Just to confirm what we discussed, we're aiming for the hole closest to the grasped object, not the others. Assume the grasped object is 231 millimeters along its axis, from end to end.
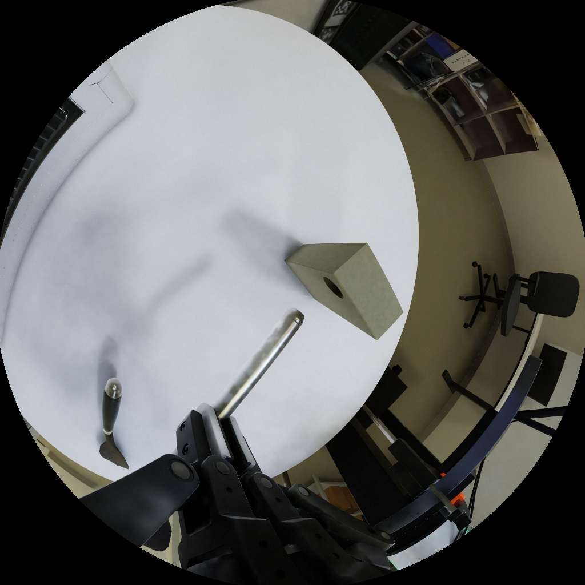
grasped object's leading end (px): (299, 310)
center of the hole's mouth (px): (333, 287)
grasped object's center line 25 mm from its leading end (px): (270, 349)
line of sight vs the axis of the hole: 77 degrees
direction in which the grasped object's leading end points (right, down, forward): [0.57, -0.74, 0.36]
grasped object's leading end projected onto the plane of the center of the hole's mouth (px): (329, 283)
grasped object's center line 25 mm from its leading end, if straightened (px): (263, 341)
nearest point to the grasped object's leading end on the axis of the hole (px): (302, 315)
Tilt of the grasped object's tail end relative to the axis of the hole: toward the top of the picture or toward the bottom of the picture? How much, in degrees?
down, 12 degrees
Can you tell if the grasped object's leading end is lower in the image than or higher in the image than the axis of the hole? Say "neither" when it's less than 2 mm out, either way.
higher
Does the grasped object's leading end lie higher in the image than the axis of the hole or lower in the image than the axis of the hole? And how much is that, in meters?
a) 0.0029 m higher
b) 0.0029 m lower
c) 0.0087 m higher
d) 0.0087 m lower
a
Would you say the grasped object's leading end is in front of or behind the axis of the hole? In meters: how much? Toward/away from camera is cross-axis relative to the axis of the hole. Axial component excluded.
Hard to tell from this view: probably between 0.0060 m in front and 0.0040 m behind. A closer look or another angle would help.
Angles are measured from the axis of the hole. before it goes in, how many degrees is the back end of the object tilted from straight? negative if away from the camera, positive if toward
+16°
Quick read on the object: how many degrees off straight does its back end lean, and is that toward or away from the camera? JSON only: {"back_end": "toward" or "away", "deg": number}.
{"back_end": "toward", "deg": 16}
